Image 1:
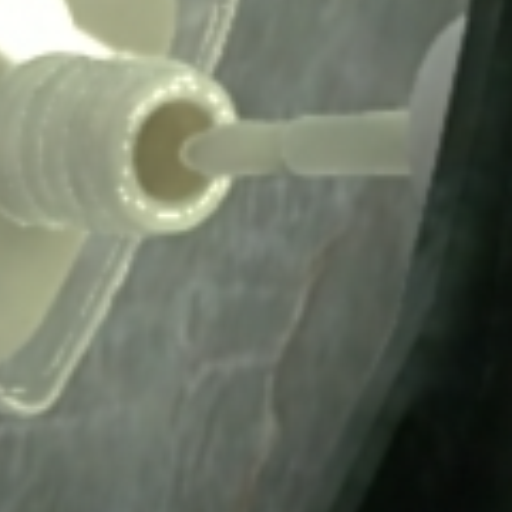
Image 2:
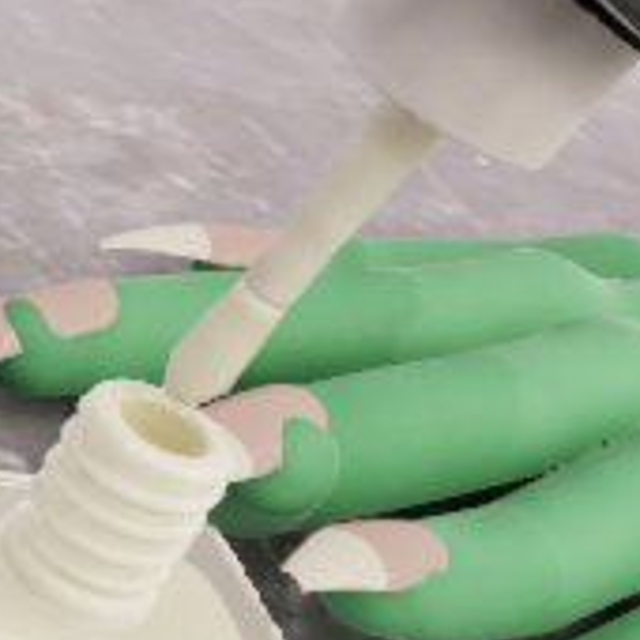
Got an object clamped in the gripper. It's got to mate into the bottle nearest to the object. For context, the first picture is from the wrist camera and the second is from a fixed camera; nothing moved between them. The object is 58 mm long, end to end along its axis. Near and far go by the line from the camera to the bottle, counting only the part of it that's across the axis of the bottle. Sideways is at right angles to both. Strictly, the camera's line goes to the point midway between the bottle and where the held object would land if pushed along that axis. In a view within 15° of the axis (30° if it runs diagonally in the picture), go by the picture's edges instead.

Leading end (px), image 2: [177, 397]
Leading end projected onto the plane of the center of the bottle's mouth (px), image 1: [171, 148]
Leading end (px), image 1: [193, 150]

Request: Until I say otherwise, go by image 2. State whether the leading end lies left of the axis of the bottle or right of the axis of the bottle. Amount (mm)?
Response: 0 mm
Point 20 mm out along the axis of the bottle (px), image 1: [378, 170]

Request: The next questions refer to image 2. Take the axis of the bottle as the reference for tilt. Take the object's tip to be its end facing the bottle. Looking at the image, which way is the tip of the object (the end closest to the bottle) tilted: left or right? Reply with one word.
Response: left
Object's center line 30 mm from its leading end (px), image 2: [463, 54]
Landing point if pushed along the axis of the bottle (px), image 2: [161, 420]

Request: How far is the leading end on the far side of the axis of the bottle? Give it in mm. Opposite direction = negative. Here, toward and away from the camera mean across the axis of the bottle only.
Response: 0

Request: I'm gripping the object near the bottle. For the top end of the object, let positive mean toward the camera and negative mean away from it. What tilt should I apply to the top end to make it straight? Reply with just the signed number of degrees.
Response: 3

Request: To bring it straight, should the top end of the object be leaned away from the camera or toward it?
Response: Lean it 3 degrees toward the camera.
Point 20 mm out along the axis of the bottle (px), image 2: [317, 203]
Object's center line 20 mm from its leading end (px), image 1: [412, 142]
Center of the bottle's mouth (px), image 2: [164, 425]
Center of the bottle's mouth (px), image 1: [177, 151]

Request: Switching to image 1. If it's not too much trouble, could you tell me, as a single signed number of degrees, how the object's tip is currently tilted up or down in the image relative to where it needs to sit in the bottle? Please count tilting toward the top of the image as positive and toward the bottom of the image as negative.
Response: -5°

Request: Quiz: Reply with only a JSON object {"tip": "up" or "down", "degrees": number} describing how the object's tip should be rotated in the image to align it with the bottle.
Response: {"tip": "up", "degrees": 5}

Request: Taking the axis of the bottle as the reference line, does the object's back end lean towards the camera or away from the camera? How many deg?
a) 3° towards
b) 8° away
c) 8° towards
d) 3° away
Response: d
